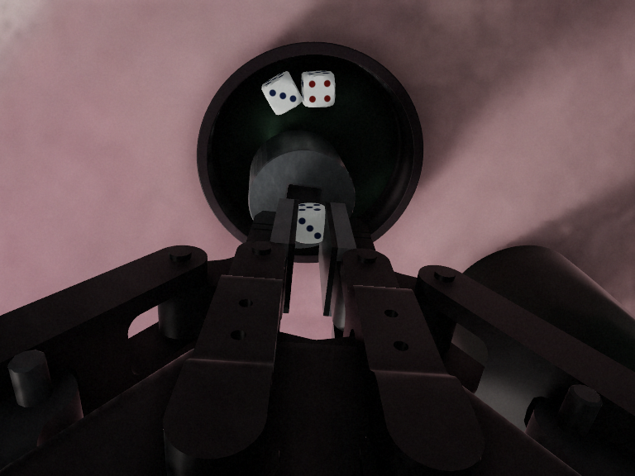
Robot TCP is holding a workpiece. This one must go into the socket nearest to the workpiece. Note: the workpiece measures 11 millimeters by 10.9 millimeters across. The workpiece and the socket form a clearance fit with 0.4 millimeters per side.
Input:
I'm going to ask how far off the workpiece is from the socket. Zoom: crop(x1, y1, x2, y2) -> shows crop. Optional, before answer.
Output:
crop(250, 160, 350, 260)
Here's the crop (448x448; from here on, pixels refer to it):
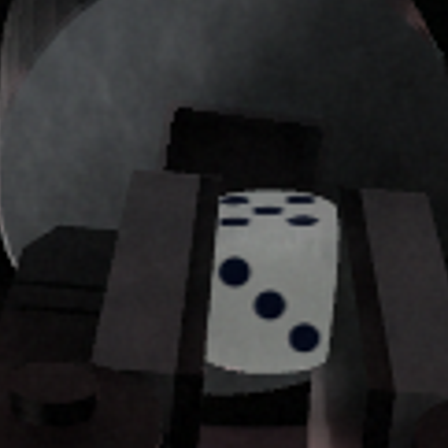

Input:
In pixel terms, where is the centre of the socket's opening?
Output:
(237, 186)

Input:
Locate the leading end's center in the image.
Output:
(267, 256)

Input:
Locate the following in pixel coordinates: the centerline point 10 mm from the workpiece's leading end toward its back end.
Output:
(269, 300)

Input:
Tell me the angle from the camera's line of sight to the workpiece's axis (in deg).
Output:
18.8°

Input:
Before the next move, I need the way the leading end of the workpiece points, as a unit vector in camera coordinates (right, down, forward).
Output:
[-0.03, -0.37, 0.93]

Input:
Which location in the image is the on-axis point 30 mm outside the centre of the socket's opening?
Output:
(277, 368)

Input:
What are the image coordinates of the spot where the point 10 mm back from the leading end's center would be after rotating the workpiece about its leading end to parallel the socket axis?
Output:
(281, 314)

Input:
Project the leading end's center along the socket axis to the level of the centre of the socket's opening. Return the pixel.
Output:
(264, 243)

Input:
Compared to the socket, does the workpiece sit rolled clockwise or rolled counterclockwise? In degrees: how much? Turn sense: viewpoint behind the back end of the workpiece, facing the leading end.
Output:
counterclockwise, 10.7°

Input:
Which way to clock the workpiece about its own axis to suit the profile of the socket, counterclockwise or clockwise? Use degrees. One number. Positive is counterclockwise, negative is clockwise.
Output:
-10.7

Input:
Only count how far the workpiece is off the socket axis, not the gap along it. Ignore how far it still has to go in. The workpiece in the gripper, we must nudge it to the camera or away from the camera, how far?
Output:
To the camera, 5.3 mm.

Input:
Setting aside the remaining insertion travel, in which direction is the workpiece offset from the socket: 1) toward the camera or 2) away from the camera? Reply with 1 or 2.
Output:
2

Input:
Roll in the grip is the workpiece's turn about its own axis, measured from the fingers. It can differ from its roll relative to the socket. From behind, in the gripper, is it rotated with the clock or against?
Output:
against

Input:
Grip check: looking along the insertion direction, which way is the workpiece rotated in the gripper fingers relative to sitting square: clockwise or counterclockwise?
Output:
Counterclockwise

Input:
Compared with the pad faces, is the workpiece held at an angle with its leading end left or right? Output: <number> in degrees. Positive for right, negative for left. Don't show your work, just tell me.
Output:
-0.2

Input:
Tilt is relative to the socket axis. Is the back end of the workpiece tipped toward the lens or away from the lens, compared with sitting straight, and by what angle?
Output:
Toward the lens, 7.1°

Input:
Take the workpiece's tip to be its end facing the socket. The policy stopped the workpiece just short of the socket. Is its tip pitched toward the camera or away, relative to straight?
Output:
Its tip is pitched away from the camera.
